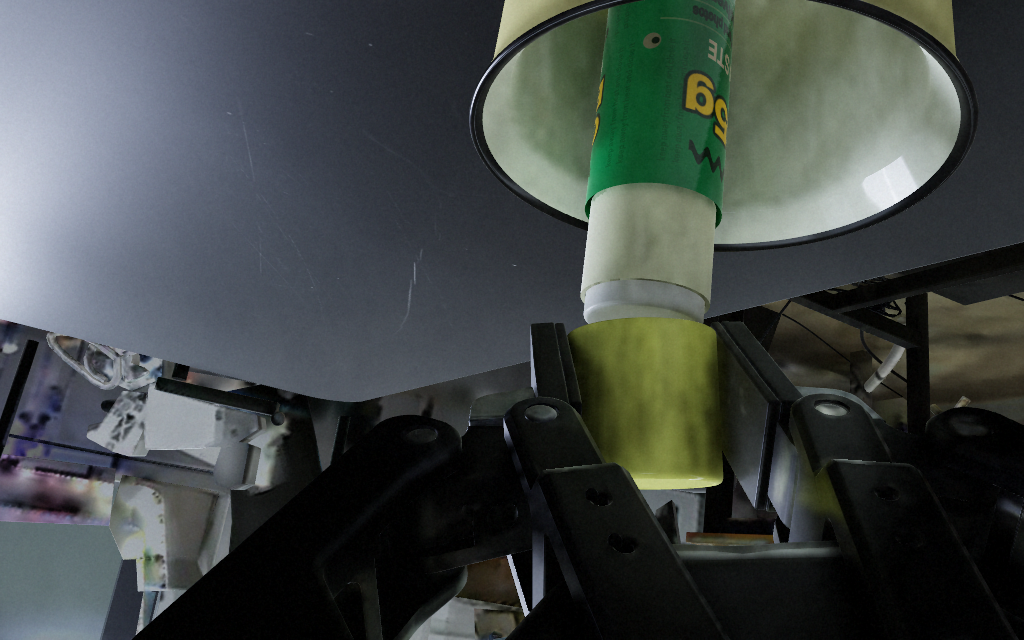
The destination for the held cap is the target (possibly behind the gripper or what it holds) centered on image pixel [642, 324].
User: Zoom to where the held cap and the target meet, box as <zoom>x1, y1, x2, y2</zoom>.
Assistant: <zoom>510, 240, 810, 540</zoom>
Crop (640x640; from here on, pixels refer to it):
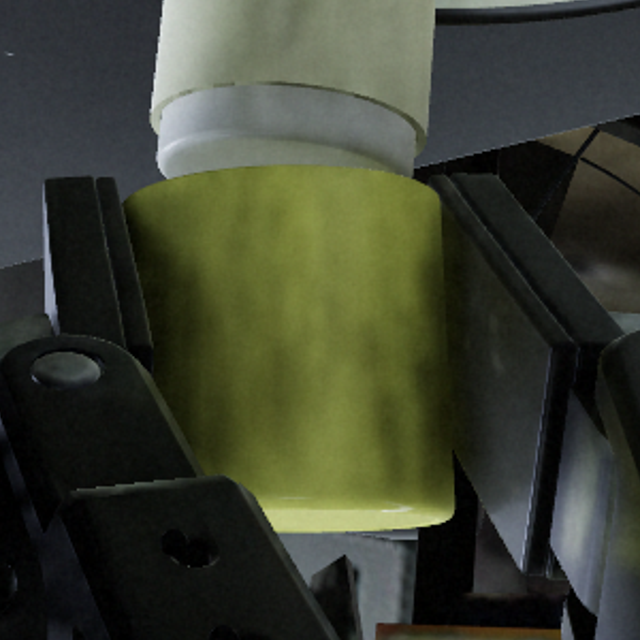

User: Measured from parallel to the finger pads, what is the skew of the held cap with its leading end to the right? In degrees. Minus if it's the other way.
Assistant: 1.8

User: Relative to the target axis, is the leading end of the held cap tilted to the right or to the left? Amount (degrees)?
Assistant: 7.0 degrees left

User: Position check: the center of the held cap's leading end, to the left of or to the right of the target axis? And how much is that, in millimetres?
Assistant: 0.1 mm left

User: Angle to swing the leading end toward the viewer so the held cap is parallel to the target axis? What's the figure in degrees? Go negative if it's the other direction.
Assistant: -3.2

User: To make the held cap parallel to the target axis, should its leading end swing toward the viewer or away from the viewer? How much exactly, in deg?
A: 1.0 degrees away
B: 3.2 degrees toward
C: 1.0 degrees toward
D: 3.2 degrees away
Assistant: D

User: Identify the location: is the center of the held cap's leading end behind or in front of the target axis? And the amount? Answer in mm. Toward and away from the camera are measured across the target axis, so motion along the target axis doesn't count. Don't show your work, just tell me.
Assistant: 2.4 mm in front

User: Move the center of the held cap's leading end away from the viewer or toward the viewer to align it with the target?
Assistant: away
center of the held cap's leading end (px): (278,206)
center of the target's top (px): (281,180)
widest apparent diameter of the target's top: 255 px
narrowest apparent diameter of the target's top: 80 px
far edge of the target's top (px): (278,218)
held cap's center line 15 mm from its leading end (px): (282,361)
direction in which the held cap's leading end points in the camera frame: [0.01, -0.96, 0.27]
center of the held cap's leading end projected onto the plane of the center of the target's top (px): (281,172)
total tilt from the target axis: 7.7 degrees
